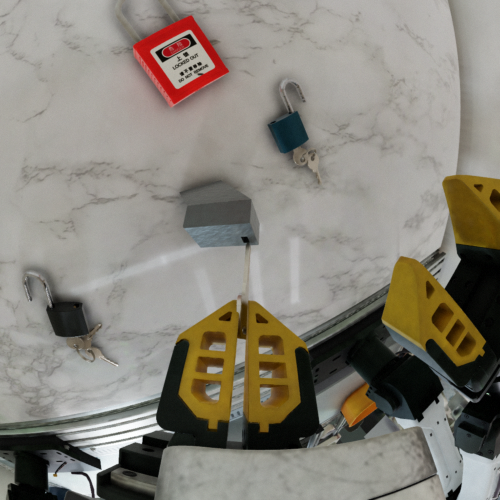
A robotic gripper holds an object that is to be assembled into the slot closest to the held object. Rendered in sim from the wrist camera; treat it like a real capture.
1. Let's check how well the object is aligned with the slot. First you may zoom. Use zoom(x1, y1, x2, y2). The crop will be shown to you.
zoom(210, 210, 310, 310)
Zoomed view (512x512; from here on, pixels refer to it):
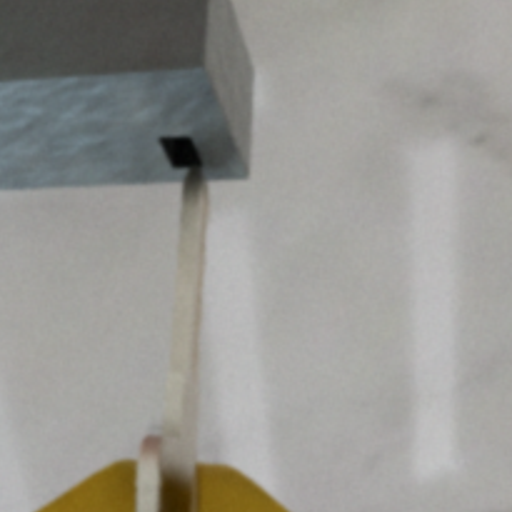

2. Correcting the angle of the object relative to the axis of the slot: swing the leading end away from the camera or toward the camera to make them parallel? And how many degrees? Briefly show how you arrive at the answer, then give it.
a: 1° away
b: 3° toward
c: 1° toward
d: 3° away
If it were straight, the object would be seen about 63° from end-on
It's seen about 66° from end-on
Its rear end leans 66 - 63 = 3° away from the camera, so its leading end points toward the camera
Answer: d

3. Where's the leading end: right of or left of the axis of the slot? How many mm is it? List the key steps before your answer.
Leading end at (197, 171), slot at (181, 152)
Gap along the axis ≈ 0.9 mm
Pushed straight in, it lands at (198, 164)
Its miss has a component of 17.9 px right
Scale that way ≈ 9.21 px/mm
Offset = 17.9 / 9.21 = 1.9 mm
Answer: right, 1.9 mm

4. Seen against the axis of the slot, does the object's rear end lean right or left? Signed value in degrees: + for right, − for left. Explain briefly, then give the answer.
Leading end at (197, 171)
30 mm back along its center line: (178, 442)
If it were straight, that would be at (180, 439)
The difference has a component of 1.7 px left
At about 9.92 px/mm, that's 1.7 / 9.92 = 0.2 mm
Its rear end leans asin(0.2 / 30) = 0° that way
Answer: 0

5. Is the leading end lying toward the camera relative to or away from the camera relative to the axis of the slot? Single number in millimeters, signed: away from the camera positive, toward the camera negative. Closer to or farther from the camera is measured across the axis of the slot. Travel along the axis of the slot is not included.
2.5

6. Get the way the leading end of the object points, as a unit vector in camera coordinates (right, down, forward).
[0.06, -0.92, 0.38]

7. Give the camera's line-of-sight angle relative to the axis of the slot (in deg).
63°

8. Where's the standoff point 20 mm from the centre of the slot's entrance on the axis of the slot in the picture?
(168, 328)
